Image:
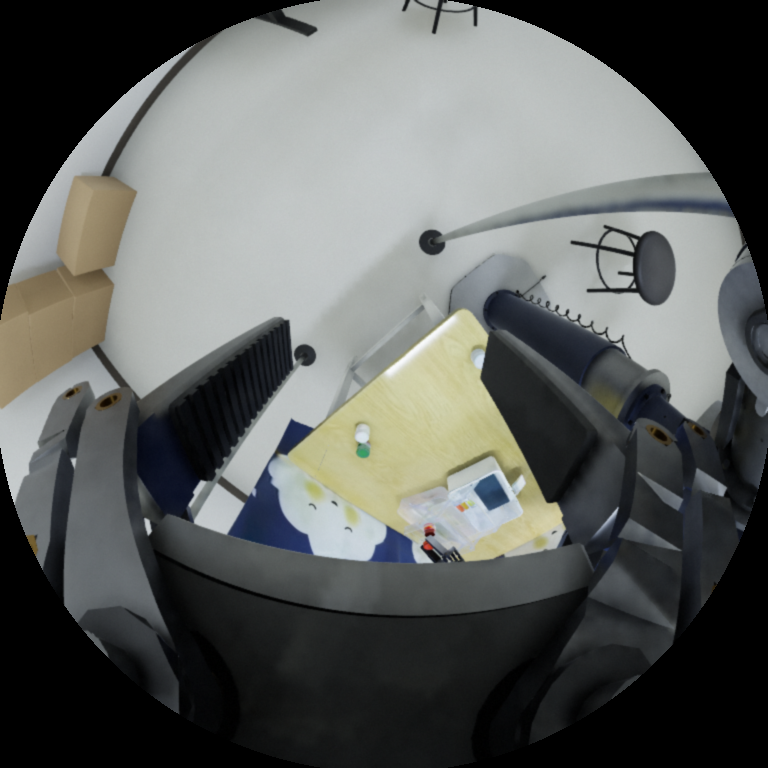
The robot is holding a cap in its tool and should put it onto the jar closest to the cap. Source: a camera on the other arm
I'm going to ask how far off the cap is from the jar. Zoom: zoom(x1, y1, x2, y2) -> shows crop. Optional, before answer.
zoom(390, 490, 490, 590)
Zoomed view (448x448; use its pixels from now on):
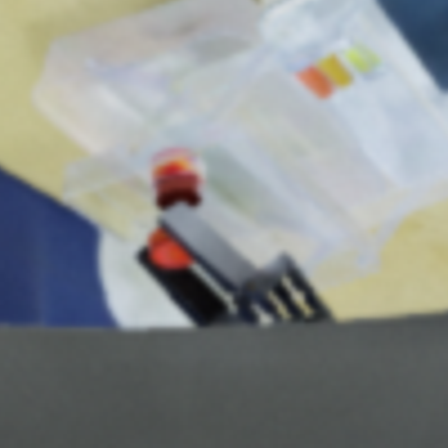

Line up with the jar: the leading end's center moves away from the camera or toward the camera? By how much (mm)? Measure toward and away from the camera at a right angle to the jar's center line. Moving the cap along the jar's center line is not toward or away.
Hard to tell from this view: somewhere between 21 mm toward and 2 mm away. I'd look again from closer, or from another side.

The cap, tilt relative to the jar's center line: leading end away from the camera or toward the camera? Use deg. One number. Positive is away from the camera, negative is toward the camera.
3.0

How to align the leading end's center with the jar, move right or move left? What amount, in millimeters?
Can't tell exactly from this view: probably between 1 mm left and 10 mm right. A closer look or another angle would help.

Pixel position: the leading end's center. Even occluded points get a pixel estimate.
[175, 238]

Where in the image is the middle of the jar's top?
[178, 200]

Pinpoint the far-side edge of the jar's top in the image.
[179, 211]

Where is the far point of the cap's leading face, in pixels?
[176, 252]

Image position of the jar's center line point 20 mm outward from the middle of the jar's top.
[180, 228]

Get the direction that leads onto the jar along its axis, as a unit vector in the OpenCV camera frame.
[0.04, -0.46, 0.89]

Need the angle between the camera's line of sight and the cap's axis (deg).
58.6°

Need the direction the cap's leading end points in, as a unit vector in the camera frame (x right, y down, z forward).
[0.03, -0.41, 0.91]

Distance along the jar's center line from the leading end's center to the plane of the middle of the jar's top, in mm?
Hard to tell at this size: about 0 to 70 mm. A closer look would settle it.

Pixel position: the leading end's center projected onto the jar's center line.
[180, 226]

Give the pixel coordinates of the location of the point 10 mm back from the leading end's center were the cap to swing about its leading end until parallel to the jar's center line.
[176, 252]
